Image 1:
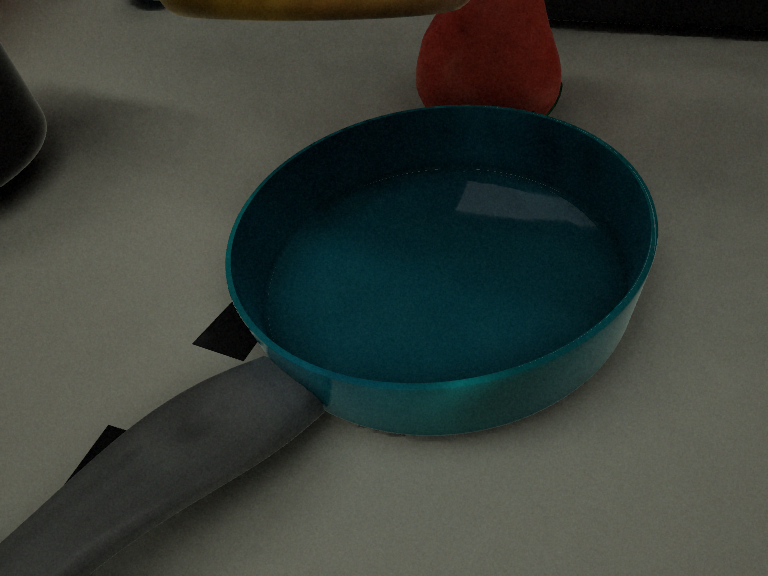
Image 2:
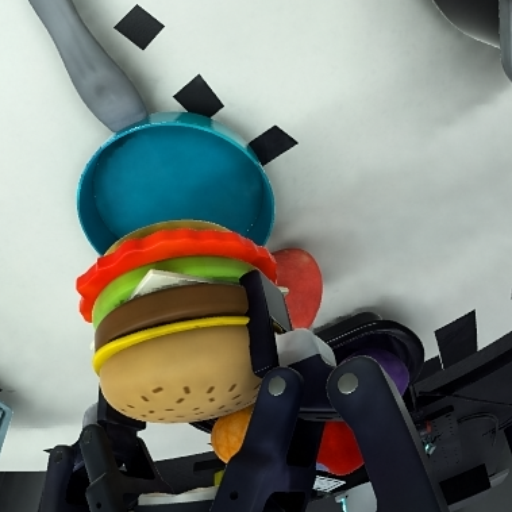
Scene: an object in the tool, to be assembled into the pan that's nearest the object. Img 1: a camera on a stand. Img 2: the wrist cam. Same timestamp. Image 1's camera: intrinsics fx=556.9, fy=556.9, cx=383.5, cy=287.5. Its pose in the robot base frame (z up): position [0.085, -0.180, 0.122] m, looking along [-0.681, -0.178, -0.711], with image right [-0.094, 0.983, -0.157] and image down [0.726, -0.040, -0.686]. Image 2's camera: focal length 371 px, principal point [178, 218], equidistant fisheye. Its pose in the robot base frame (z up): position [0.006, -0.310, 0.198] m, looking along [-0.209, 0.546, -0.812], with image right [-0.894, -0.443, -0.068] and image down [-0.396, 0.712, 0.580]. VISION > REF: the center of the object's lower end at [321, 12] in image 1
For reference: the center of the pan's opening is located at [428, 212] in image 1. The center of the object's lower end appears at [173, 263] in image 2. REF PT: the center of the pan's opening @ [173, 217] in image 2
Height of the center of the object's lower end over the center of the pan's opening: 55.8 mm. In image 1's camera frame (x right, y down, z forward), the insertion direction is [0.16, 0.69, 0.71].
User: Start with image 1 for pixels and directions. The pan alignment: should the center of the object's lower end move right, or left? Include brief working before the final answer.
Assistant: Leading end at [321, 12], pan at [428, 212]
Gap along the axis ≈ 55.8 mm
Pushed straight in, it lands at [369, 223]
Its miss has a component of 60.4 px left
Scale that way ≈ 3.65 px/mm
Offset = 60.4 / 3.65 = 16.5 mm
Answer: right
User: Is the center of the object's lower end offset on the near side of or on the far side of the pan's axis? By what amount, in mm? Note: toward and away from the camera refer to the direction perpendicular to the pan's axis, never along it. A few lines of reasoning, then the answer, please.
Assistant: Image 1: leading end at [321, 12], pan at [428, 212]
Image 2: leading end at [173, 263], pan at [173, 217]
Let g be the gap along the axis, d the offset away from image 1's camera, and s the offset to the right in image 1
s ≈ -16.6 mm
In image 1 it looks 42.9 mm out along the axis: 0.78 g + 0.62 d + 0.04 s = 42.9
In image 2 it looks 2.4 mm across the axis (right is positive): 0.99 d - 0.16 s = 2.4
Solving: g = 56.1 mm, d = -0.3 mm
Answer: near side, 0.3 mm
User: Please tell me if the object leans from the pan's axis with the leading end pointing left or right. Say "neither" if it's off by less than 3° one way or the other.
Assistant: left
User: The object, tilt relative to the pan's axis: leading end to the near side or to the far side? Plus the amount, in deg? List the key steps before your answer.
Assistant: If it were straight, the object would be seen about 72° from end-on
It's seen about 87° from end-on
Its tail end leans 87 - 72 = 15° to the far side, so its leading end points to the near side
Answer: near side, 15°
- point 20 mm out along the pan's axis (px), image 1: [420, 149]
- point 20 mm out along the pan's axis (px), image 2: [170, 239]
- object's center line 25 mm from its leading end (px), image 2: [182, 316]
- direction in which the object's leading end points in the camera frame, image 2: [-0.15, -0.75, 0.65]
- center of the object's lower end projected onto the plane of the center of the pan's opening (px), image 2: [181, 194]
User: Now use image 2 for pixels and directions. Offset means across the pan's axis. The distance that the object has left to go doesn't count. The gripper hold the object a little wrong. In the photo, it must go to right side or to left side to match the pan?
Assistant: Left side
